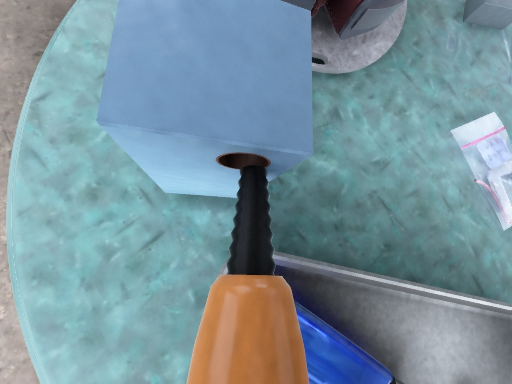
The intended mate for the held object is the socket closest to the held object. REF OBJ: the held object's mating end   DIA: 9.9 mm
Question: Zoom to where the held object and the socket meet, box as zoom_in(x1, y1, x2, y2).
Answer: zoom_in(140, 130, 380, 370)
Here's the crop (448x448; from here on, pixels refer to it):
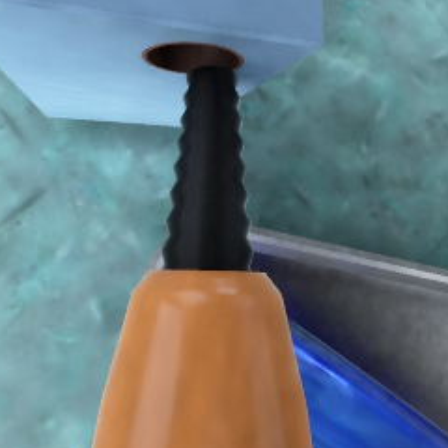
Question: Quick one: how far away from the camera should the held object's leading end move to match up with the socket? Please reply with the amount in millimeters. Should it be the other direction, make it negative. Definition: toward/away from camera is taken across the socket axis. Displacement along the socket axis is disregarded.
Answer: -2.5
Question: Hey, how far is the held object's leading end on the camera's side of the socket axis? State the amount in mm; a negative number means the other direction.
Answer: -2.5
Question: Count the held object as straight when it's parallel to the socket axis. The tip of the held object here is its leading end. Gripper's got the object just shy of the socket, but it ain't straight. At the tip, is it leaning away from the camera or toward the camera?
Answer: Away
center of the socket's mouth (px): (193, 60)
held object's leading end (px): (212, 75)
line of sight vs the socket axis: 71.9 deg
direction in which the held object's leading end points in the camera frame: [0.02, -0.92, 0.39]
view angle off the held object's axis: 60.9 deg
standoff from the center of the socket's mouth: 1.1 mm
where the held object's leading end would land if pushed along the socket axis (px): (212, 67)
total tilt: 13.1 deg
